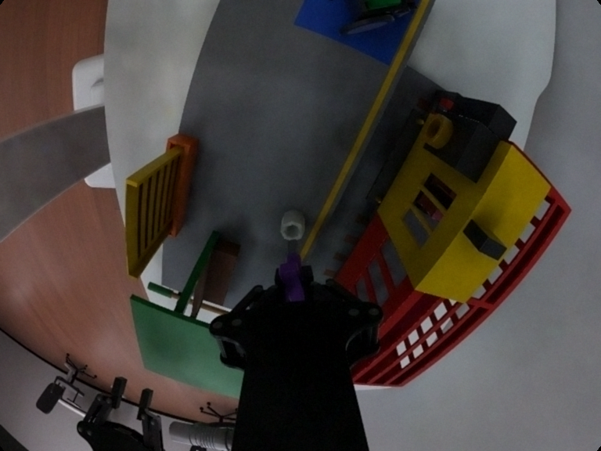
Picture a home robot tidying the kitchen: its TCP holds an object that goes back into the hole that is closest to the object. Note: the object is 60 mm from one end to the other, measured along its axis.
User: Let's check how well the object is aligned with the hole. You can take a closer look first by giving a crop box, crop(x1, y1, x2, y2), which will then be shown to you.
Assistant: crop(240, 200, 340, 300)
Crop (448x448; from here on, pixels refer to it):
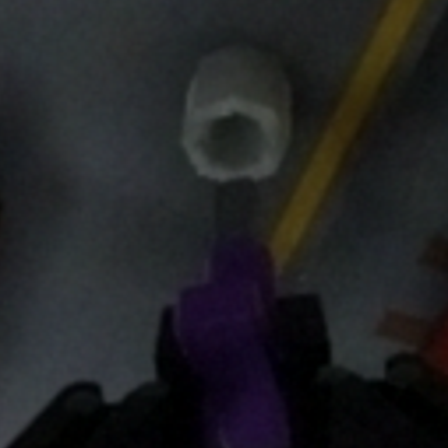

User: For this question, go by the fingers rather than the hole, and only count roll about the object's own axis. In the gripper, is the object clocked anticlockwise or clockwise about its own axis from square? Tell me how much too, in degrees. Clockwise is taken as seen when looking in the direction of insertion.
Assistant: 10 degrees anticlockwise

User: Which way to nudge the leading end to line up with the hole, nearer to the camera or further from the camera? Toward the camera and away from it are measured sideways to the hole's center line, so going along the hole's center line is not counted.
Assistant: Further

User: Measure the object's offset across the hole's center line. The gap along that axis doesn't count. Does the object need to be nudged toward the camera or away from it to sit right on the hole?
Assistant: Away from it

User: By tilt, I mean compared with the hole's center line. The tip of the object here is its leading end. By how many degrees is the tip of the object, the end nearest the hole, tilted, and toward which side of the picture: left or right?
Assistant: 3° to the left

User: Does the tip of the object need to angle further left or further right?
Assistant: Further right

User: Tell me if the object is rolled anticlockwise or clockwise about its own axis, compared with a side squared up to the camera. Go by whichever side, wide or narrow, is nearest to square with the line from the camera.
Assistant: Anticlockwise
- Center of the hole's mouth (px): [235, 142]
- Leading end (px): [237, 189]
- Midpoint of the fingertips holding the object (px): [245, 349]
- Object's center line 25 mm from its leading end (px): [240, 267]
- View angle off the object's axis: 34 degrees
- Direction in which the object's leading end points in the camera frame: [-0.05, -0.50, 0.86]
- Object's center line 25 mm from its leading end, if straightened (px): [232, 269]
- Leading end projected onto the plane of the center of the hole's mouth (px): [242, 115]
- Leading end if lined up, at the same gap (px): [230, 218]
